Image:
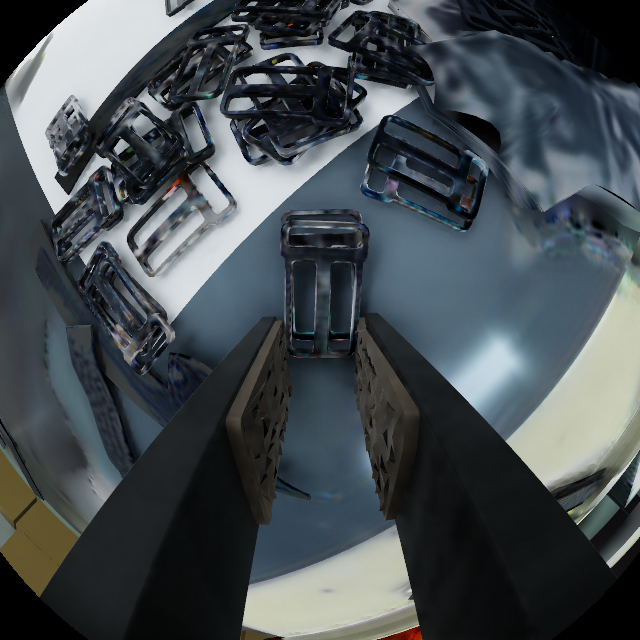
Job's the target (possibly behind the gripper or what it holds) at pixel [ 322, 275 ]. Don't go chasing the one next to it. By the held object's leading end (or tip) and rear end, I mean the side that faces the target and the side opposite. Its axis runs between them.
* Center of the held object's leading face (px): [323, 291]
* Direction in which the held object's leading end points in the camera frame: [-0.01, -0.28, 0.96]
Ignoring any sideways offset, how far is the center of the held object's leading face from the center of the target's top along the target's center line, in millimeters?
Can't tell exactly from nearly end-on: probably 0 to 6 mm. A look from the side would help.
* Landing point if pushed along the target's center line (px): [322, 290]
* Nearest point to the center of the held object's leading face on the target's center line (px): [323, 275]
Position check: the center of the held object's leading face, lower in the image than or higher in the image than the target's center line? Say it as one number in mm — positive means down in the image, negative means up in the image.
4
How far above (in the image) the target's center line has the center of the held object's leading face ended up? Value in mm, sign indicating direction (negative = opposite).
-4
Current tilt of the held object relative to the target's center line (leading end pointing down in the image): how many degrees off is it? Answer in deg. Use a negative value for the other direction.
-5
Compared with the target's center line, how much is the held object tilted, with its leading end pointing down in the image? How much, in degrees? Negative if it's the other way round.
-5
